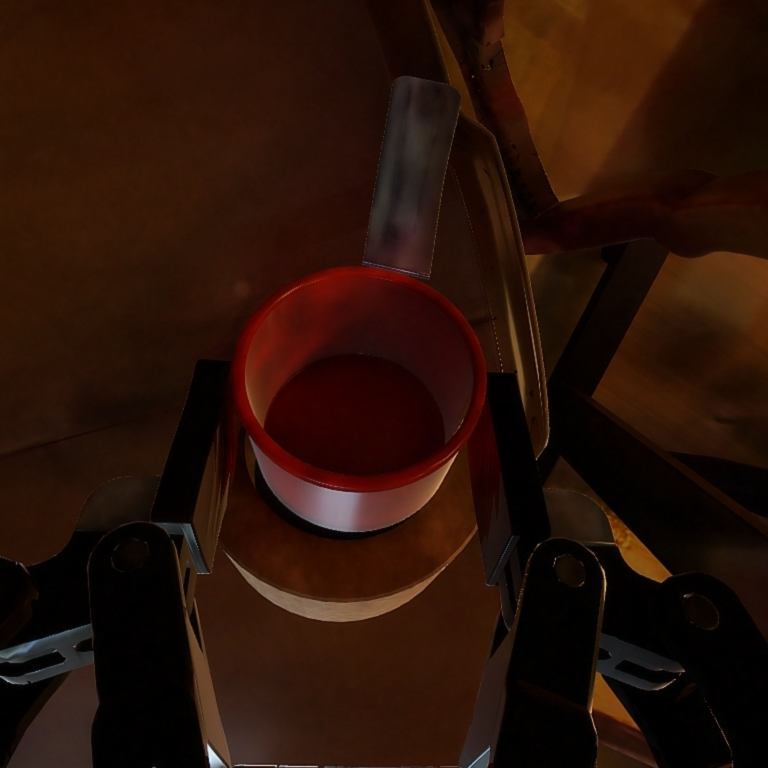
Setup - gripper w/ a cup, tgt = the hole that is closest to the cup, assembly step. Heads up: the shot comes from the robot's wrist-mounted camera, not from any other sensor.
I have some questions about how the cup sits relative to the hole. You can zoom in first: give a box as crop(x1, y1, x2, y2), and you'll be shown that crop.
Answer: crop(160, 290, 510, 640)
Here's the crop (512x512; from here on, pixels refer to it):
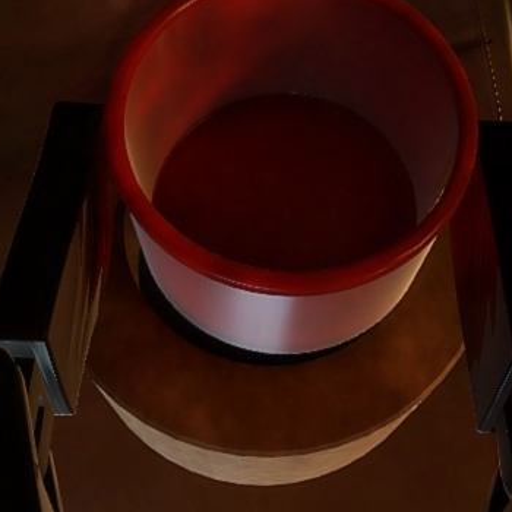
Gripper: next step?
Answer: Move the cup 2.0 mm left and 0.9 mm toward the camera. Then slide it straight in.
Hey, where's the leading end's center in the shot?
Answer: [284, 212]
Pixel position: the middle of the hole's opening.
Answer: [272, 218]
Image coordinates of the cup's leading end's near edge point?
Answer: [272, 355]
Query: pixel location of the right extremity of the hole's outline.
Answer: [416, 230]
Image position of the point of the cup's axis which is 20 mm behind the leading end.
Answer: [289, 160]
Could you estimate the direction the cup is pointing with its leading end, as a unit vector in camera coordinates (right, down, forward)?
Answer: [-0.08, 0.48, 0.88]
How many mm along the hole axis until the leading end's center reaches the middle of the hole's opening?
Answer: 0.9 mm
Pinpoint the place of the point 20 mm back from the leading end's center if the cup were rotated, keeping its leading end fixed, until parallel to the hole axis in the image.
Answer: [290, 162]
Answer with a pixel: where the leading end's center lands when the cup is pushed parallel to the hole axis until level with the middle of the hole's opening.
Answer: [284, 214]
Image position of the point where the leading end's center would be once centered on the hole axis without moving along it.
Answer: [272, 216]
